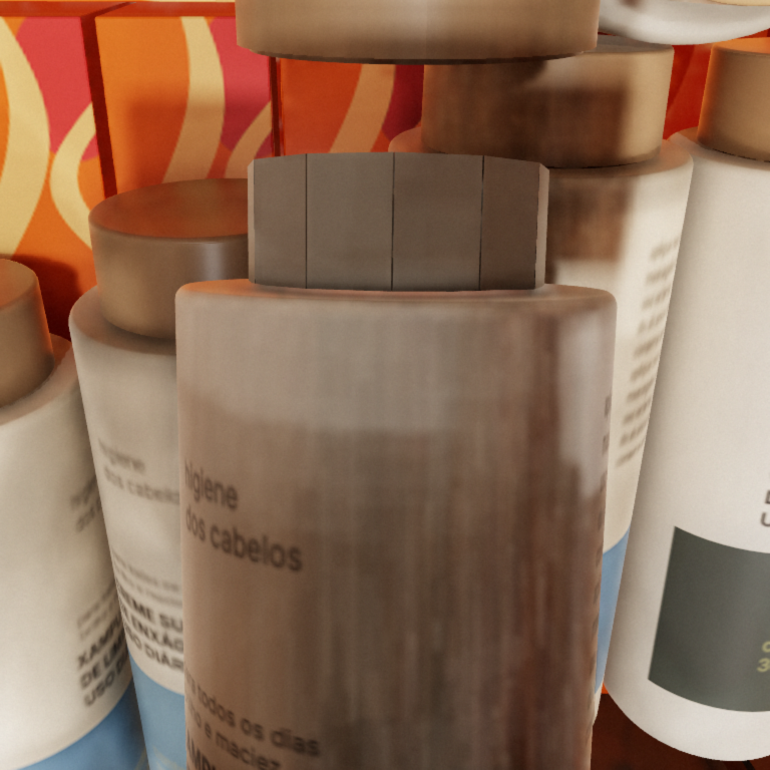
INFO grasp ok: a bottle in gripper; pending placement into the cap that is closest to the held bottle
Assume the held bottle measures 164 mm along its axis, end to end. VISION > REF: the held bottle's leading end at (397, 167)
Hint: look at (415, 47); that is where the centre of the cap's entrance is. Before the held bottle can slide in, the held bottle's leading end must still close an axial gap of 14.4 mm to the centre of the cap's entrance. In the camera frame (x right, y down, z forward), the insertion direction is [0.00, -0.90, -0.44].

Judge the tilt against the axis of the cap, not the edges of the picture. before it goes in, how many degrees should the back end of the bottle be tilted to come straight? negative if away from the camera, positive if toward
-16°

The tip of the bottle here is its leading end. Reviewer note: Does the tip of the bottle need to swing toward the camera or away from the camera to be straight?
The tip needs to swing 16° toward the camera.

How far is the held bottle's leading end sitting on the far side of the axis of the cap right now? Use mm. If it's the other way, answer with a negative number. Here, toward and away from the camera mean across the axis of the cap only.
-4

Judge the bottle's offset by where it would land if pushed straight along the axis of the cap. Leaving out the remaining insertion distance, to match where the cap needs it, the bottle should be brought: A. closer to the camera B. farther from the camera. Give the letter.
B

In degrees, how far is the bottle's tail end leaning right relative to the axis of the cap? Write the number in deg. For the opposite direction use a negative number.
0

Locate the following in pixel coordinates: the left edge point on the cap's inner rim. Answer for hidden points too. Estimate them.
(256, 46)

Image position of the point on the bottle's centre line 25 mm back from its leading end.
(394, 354)

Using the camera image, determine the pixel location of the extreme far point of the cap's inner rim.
(414, 36)

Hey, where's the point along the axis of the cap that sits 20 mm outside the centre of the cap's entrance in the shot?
(413, 201)

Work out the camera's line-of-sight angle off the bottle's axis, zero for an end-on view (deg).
85 degrees

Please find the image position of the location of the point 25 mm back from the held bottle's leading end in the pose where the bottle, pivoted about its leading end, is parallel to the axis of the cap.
(395, 341)

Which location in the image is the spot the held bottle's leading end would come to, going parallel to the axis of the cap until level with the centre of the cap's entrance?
(398, 50)

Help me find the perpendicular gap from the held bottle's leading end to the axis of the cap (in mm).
5 mm
